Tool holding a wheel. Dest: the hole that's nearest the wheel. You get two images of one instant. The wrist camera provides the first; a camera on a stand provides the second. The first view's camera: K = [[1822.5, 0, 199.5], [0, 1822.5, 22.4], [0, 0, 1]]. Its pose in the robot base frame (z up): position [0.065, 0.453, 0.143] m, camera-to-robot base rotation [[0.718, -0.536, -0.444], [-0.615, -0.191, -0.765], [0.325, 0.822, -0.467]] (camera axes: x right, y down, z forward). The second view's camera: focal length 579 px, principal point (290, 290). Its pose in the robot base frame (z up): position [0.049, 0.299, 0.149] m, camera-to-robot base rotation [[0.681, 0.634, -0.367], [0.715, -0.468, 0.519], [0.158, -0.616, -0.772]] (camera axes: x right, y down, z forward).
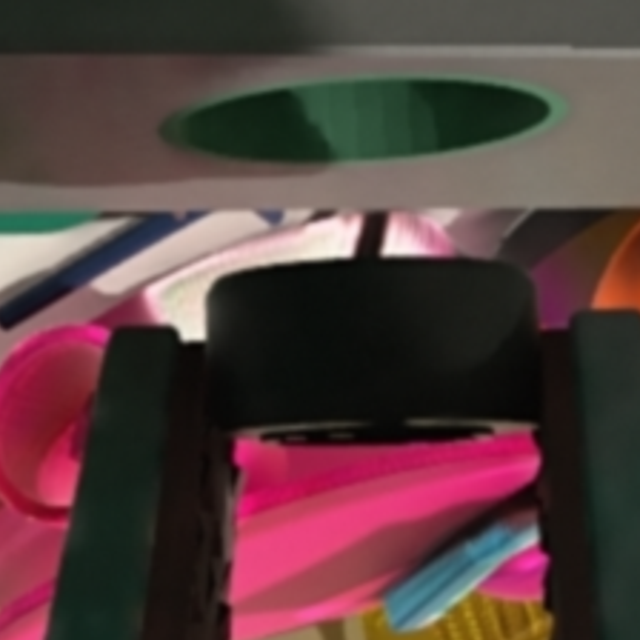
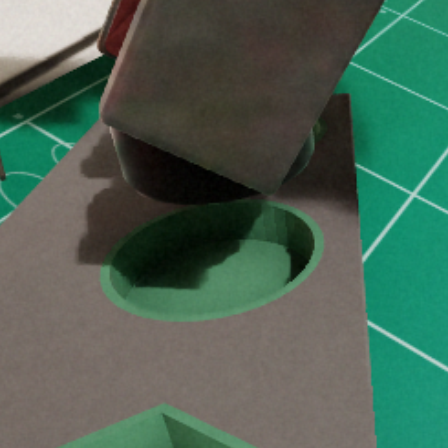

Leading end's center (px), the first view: (369, 279)
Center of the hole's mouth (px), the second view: (212, 250)
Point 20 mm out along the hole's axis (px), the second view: (182, 110)
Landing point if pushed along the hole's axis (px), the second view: (236, 245)
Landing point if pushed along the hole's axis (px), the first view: (358, 114)
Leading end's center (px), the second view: (220, 163)

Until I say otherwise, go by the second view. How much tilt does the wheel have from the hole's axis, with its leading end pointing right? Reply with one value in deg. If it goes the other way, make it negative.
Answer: 0
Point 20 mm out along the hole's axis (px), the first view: (378, 387)

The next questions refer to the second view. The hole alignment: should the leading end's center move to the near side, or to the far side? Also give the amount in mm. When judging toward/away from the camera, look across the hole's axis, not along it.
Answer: Near side, 0.2 mm

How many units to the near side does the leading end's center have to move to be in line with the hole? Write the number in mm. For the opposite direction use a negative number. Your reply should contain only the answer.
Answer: 0.2
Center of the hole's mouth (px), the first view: (361, 124)
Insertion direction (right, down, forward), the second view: [0.10, 0.81, 0.58]
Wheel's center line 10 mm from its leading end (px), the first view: (375, 417)
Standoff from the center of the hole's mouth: 12.4 mm

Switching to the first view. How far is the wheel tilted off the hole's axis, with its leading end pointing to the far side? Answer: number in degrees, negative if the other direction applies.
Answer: 0

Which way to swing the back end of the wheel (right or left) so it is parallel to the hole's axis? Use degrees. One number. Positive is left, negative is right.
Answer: -1
